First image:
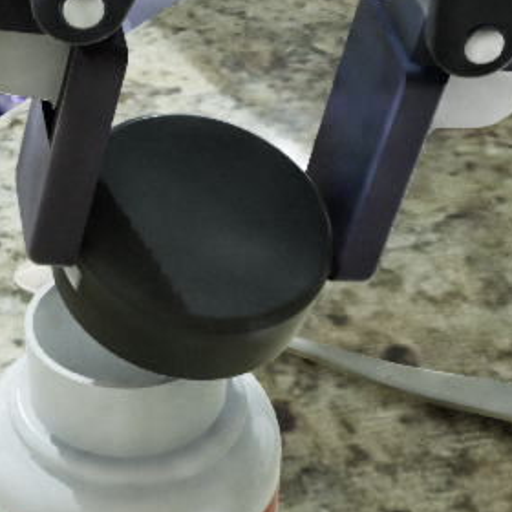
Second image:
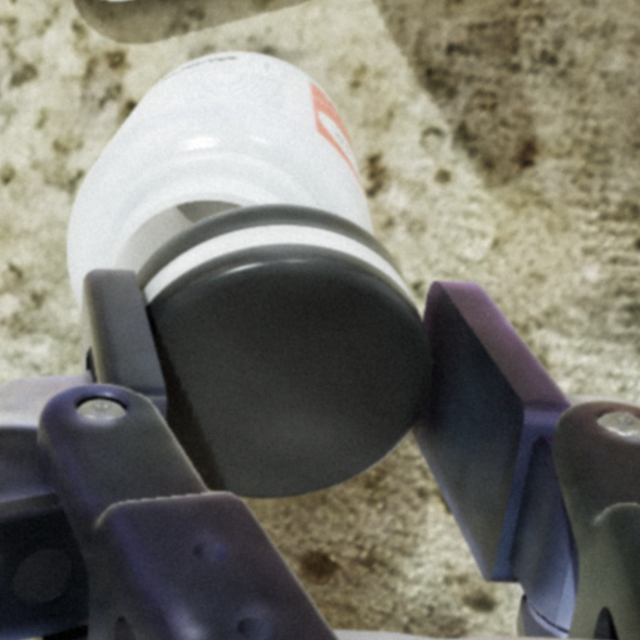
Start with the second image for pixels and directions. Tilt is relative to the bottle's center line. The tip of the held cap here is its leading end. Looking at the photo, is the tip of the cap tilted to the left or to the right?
To the left.
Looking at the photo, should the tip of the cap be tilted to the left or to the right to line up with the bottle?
To the right.
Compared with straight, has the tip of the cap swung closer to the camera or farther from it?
closer
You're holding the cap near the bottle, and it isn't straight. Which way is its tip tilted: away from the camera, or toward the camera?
toward
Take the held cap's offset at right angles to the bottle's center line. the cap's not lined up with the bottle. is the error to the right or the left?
to the right
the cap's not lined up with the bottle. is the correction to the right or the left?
to the left
